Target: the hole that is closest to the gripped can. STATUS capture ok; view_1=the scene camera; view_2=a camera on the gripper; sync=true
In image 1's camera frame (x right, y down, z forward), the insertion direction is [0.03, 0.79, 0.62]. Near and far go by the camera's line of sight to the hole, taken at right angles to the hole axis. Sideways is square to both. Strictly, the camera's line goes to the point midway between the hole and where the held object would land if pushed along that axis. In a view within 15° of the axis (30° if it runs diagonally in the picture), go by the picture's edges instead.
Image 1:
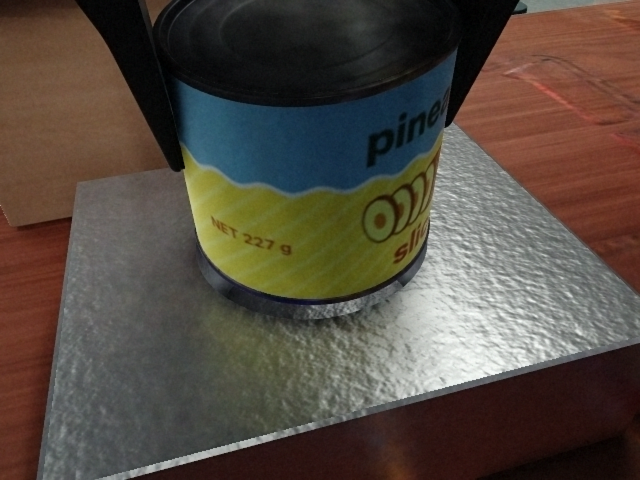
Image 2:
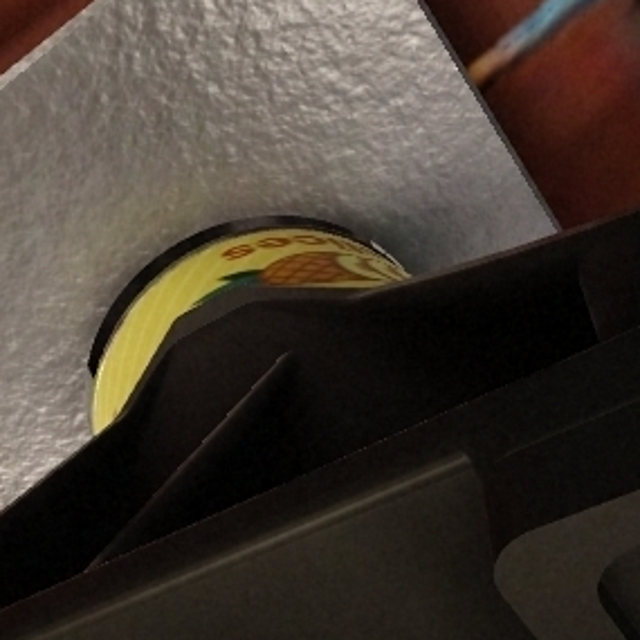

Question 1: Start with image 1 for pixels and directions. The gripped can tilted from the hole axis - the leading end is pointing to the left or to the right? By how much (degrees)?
1 degree left
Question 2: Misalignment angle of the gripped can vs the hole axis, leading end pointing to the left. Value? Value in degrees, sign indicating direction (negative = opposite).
+1
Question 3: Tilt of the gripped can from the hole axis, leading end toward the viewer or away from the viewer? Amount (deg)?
6 degrees away
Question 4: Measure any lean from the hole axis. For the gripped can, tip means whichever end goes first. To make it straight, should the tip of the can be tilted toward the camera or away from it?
The tip should be tilted 6° toward the camera.
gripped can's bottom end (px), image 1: x=312, y=215
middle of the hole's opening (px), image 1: x=311, y=234
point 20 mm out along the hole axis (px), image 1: x=308, y=174
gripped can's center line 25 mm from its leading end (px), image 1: x=310, y=139
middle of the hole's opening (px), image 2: x=267, y=386
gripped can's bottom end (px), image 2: x=274, y=402
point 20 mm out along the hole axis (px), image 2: x=292, y=440
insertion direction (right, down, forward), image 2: [-0.20, -0.38, 0.90]
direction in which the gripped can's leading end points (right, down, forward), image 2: [-0.28, -0.32, 0.91]
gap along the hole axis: 6.9 mm
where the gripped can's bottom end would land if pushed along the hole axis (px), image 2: x=266, y=385
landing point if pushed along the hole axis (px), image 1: x=313, y=234
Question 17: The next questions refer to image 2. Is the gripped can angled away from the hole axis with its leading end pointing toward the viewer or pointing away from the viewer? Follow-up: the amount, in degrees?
1 degree away
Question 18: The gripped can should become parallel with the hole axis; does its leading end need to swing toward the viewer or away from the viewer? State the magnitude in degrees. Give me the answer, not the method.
1 degree toward
